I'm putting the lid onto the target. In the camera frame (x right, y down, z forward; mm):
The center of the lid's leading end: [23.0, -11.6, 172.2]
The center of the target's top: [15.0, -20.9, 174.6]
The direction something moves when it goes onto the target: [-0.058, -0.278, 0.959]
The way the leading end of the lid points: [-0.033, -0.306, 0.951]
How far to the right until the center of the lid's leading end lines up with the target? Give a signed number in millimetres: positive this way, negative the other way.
-8
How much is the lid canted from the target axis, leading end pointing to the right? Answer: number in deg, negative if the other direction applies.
1
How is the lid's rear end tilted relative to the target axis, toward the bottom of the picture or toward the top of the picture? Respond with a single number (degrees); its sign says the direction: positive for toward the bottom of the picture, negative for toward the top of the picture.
2
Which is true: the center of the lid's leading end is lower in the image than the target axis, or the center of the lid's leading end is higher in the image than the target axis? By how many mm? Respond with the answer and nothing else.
lower, 8 mm
